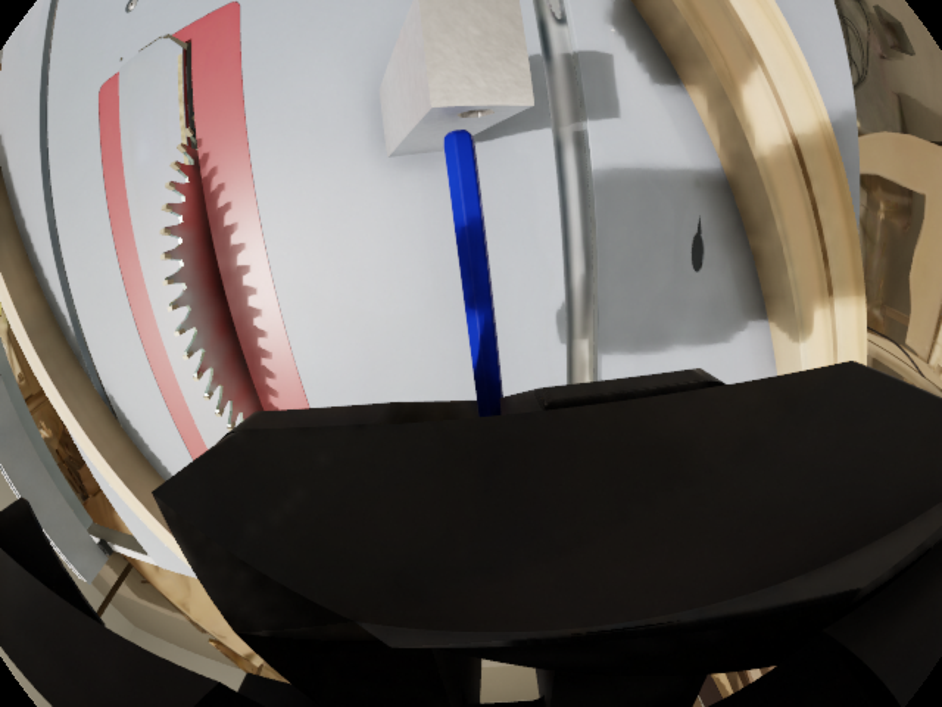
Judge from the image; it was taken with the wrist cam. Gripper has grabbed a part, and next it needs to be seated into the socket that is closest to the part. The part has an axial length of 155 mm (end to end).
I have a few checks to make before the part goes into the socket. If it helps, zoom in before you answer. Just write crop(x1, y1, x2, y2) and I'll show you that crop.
crop(400, 100, 580, 280)
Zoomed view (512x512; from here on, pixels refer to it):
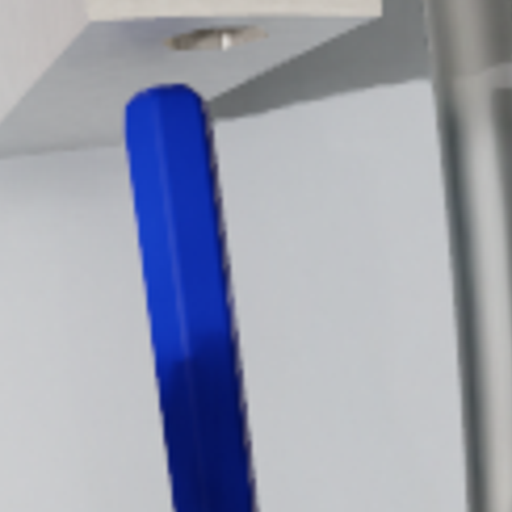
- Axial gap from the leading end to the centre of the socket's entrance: 3.5 mm
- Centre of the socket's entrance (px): [215, 38]
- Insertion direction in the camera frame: [-0.11, -0.91, -0.40]
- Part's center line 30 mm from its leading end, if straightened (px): [208, 480]
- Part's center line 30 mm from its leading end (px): [212, 482]
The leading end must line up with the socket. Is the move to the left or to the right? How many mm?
Right, 4.2 mm
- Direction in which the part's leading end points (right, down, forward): [-0.12, -0.92, -0.37]
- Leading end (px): [163, 89]
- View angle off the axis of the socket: 78°
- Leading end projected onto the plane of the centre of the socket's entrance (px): [158, 44]
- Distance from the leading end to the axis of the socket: 4.2 mm
